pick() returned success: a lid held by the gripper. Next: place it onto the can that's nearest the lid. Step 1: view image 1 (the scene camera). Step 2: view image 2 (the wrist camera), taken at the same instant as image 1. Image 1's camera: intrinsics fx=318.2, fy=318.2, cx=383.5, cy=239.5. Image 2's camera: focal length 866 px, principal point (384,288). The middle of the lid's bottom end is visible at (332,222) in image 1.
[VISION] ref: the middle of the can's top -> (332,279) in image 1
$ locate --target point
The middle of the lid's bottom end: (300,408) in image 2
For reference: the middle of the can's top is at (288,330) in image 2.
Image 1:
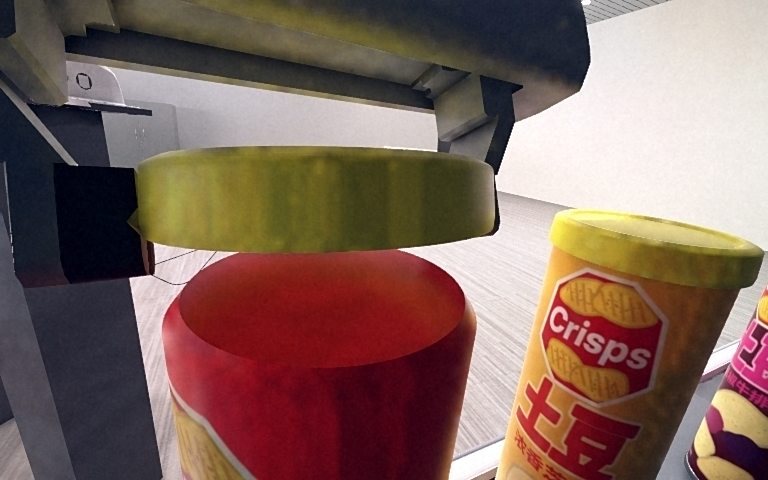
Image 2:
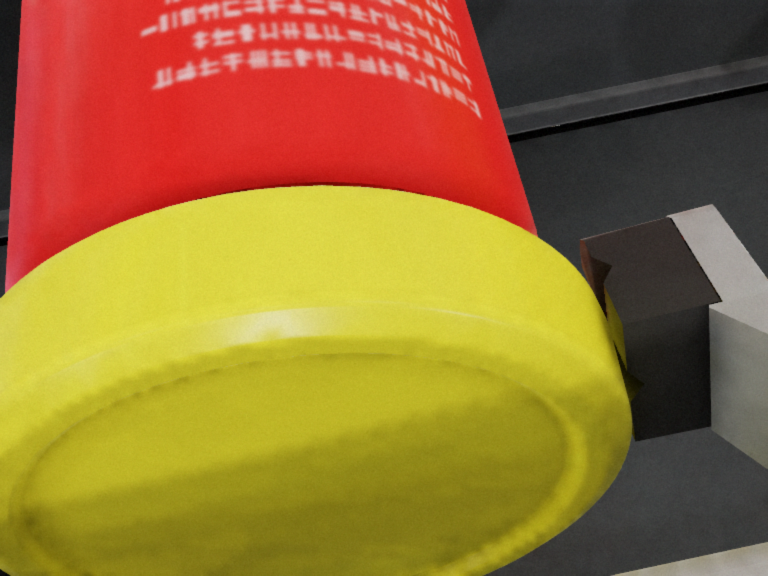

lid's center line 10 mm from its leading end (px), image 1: (331,179)
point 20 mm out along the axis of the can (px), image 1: (335,194)
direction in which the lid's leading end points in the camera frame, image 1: [0.00, 0.99, 0.16]
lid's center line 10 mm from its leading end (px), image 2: (307,486)
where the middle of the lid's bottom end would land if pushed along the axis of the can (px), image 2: (287,314)
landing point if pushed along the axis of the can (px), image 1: (330,272)
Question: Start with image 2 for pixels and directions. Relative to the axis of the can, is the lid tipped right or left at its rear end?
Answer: left
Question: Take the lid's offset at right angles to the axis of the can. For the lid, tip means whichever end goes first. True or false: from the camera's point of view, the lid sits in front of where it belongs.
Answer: True
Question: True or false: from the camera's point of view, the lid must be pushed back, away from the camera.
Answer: True
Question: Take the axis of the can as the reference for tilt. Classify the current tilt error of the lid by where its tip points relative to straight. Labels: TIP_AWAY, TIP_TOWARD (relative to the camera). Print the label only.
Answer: TIP_AWAY
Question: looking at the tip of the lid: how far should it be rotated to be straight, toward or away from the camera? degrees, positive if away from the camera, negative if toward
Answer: -9°
